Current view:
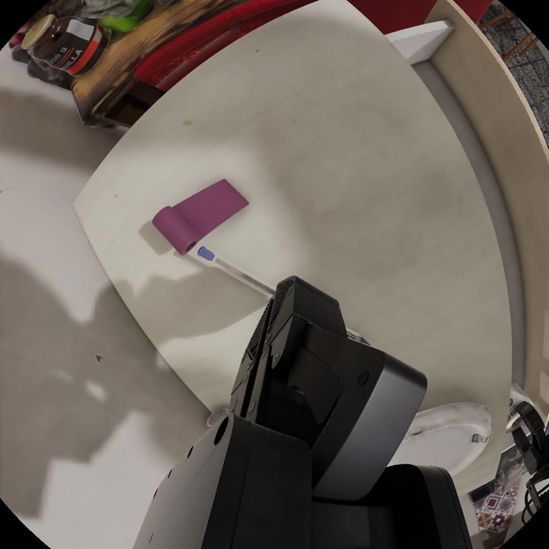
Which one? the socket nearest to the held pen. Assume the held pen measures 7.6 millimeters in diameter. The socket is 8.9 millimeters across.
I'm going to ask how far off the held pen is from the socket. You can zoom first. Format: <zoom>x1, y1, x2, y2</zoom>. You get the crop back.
<zoom>140, 210, 240, 310</zoom>
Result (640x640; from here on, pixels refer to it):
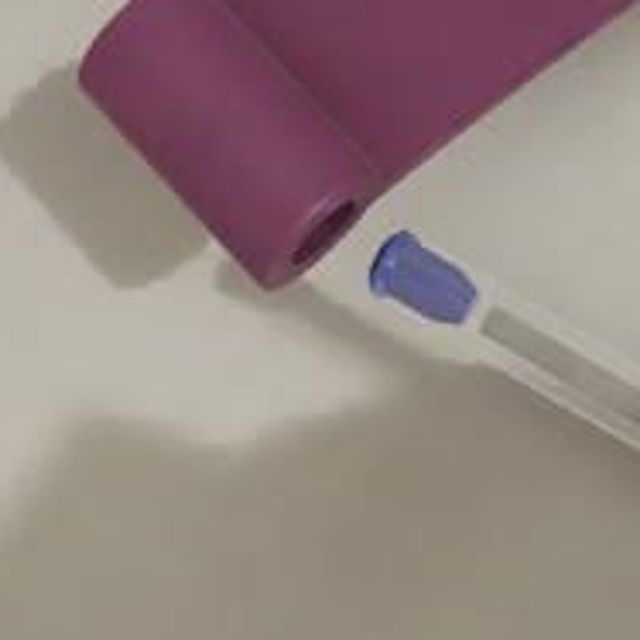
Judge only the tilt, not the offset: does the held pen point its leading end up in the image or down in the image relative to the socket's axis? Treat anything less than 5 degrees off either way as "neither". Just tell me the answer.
down
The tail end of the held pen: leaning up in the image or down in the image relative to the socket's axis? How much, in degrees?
up, 15 degrees
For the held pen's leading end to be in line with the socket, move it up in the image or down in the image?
down
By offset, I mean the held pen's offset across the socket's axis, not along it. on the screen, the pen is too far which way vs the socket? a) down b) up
b
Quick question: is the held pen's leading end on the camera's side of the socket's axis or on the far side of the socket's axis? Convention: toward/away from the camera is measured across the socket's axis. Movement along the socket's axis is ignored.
far side
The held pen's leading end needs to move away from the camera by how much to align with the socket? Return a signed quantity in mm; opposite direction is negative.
-7
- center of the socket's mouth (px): [323, 233]
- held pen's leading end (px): [381, 256]
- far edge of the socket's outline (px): [330, 239]
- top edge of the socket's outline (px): [355, 201]
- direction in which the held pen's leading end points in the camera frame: [-0.86, -0.50, -0.10]
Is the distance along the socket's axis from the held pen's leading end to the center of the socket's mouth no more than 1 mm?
no
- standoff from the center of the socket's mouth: 5 mm
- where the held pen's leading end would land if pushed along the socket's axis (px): [351, 225]
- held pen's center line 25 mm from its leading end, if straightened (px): [547, 428]
